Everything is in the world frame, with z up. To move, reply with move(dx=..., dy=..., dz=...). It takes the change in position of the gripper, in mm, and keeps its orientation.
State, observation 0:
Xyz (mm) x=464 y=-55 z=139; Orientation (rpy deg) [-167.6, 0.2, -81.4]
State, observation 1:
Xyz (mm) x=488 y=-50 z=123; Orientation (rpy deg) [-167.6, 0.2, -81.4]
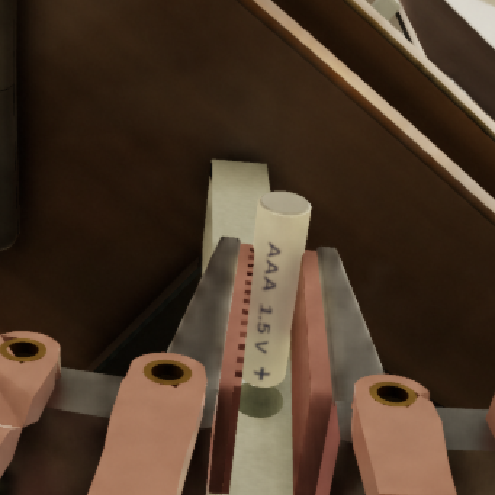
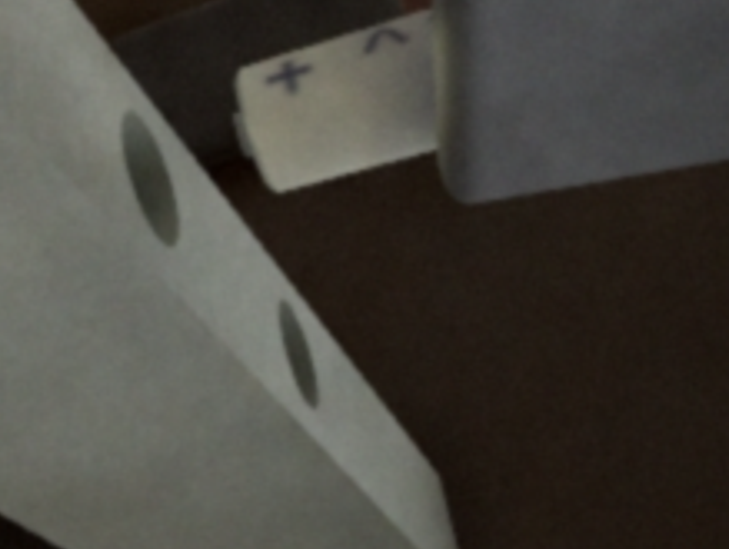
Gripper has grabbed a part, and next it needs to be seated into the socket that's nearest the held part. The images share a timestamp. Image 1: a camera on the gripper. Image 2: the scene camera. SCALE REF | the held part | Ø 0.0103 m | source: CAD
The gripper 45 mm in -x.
move(dx=-45, dy=0, dz=0)
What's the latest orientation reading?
[-167.6, 0.2, -81.4]
